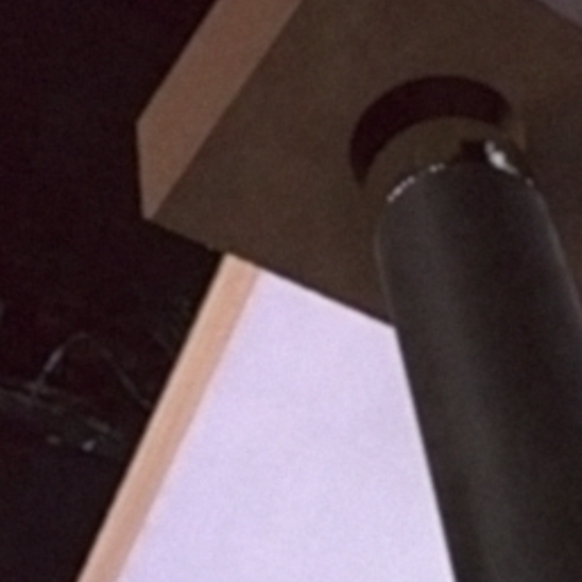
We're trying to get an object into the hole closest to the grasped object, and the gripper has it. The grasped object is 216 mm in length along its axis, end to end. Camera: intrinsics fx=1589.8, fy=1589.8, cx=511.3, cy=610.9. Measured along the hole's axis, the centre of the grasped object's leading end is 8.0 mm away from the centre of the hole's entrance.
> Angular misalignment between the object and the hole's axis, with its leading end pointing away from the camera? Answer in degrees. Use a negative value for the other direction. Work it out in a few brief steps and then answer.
If it were straight, the object would be seen about 38° from end-on
It's seen about 39° from end-on
Its back end leans 39 - 38 = 1° away from the camera, so its leading end points towards the camera
So: -1

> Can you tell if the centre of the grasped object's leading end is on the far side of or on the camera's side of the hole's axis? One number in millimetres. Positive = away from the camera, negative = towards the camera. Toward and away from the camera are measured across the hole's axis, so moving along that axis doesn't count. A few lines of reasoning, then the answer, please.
Leading end at (446, 182), hole at (437, 151)
Gap along the axis ≈ 8.0 mm
Pushed straight in, it lands at (435, 138)
Its miss has a component of 12.8 px towards the camera
Scale that way ≈ 7.26 px/mm
Offset = 12.8 / 7.26 = 1.8 mm
So: -1.8

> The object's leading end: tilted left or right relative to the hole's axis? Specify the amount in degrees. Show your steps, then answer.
Leading end at (446, 182)
50 mm back along its center line: (534, 522)
If it were straight, that would be at (530, 519)
The difference has a component of 3.1 px right
At about 10.79 px/mm, that's 3.1 / 10.79 = 0.3 mm
Its back end leans asin(0.3 / 50) = 0° that way
So: 0 deg

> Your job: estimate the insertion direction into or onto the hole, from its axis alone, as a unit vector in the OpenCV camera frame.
[-0.18, -0.78, 0.59]

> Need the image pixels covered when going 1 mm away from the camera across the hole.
7.2

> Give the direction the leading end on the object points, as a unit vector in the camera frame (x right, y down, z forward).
[-0.19, -0.79, 0.58]
